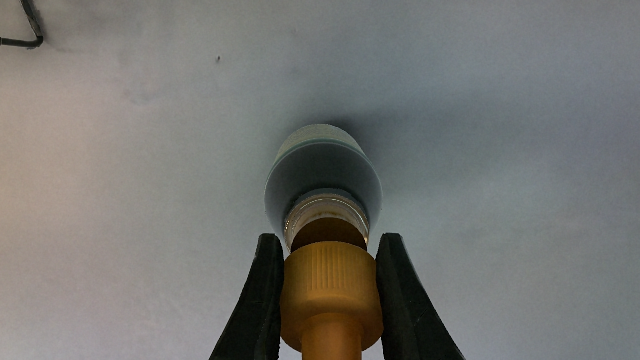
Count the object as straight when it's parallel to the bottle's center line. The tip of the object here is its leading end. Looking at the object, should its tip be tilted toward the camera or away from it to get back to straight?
away

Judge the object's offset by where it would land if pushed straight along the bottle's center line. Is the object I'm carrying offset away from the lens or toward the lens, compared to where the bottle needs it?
It's offset away from the lens.

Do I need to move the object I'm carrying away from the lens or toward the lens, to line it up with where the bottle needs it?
I need to move it toward the lens.

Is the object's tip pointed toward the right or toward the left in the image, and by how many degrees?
Toward the right, 3°
